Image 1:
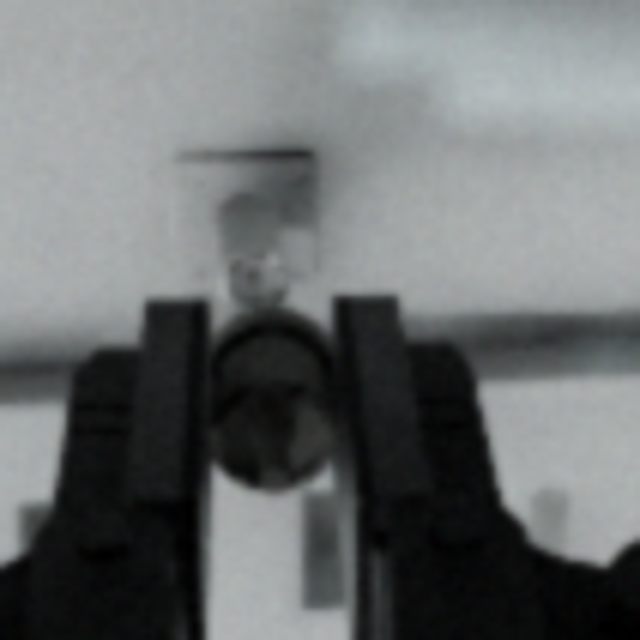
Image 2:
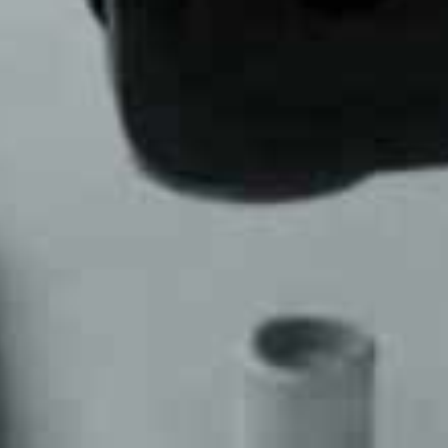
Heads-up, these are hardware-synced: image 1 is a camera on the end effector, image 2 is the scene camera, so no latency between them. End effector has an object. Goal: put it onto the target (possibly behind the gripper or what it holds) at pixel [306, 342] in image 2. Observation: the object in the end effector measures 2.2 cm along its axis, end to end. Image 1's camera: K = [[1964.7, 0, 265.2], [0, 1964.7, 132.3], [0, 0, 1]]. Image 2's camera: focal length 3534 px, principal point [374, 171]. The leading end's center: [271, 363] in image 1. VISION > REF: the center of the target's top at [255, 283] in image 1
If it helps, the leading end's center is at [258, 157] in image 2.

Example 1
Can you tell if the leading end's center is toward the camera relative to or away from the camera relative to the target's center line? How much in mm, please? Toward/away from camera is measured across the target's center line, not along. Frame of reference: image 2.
Toward, 1 mm

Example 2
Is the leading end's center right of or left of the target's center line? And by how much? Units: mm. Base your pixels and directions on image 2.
Left, 3 mm

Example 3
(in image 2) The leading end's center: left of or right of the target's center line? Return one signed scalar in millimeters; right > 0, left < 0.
-3

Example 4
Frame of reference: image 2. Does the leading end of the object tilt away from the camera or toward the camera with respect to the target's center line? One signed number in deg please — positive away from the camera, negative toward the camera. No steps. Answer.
-4

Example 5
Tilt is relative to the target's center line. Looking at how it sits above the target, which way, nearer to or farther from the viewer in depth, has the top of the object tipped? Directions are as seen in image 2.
Away from the viewer
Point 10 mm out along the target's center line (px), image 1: [262, 327]
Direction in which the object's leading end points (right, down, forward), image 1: [-0.01, -0.42, 0.91]
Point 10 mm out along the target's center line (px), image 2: [308, 190]
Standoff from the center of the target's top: 13 mm
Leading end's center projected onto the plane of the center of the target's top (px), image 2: [256, 351]
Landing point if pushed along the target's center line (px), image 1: [261, 306]
